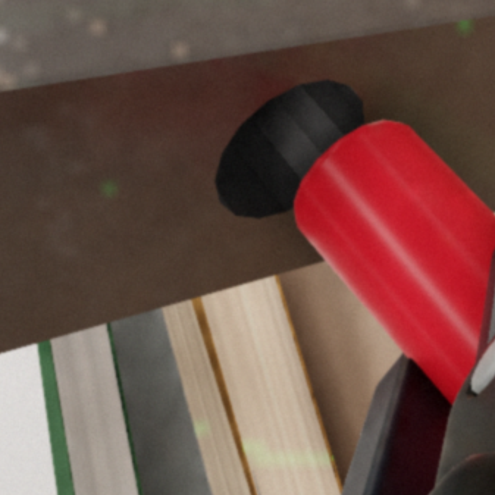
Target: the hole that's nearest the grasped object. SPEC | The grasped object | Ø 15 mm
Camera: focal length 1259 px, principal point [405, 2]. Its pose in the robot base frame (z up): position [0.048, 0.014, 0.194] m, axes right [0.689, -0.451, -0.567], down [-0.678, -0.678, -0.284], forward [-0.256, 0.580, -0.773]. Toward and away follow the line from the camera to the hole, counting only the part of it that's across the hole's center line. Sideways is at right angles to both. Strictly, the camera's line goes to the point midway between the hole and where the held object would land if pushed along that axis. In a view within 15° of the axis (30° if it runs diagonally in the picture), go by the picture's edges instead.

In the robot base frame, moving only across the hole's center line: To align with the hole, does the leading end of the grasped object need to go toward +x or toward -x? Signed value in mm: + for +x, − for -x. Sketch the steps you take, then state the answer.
Move to the right ≈ -3.0 mm, along [0.92, 0.17, -0.35]
Move away from the viewer ≈ -4.0 mm, along [-0.34, -0.06, -0.94]
x: -3.0 × 0.92 + -4.0 × -0.34 = -1.4 mm
Answer: -1.4
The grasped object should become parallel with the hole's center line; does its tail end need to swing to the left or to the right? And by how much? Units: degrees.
left, 1°
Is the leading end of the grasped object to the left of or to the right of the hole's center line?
right
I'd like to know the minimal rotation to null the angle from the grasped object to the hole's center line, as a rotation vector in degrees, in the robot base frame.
[-6, -1, 1]
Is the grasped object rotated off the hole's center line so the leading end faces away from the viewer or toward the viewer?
toward
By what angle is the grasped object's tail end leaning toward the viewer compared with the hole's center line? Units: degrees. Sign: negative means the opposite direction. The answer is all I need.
-6
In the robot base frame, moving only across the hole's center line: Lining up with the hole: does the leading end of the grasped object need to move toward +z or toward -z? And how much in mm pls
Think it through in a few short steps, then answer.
Move to the right ≈ -3.0 mm, along [0.92, 0.17, -0.35]
Move away from the viewer ≈ -4.0 mm, along [-0.34, -0.06, -0.94]
z: -3.0 × -0.35 + -4.0 × -0.94 = 4.8 mm
Answer: +z, 4.8 mm
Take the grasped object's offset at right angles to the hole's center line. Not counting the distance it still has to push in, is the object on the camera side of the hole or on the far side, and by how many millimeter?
On the far side, 4.0 mm.
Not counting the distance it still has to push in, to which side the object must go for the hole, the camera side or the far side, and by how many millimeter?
To the camera side, 4.0 mm.
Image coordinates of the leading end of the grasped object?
[348, 171]
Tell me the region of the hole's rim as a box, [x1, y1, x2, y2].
[216, 79, 363, 218]
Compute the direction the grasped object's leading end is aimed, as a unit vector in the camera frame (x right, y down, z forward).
[-0.62, -0.59, 0.53]
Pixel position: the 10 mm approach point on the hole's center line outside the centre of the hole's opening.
[345, 215]
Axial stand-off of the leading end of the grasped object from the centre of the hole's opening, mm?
3.6 mm
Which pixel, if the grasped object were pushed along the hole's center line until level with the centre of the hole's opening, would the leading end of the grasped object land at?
[329, 149]
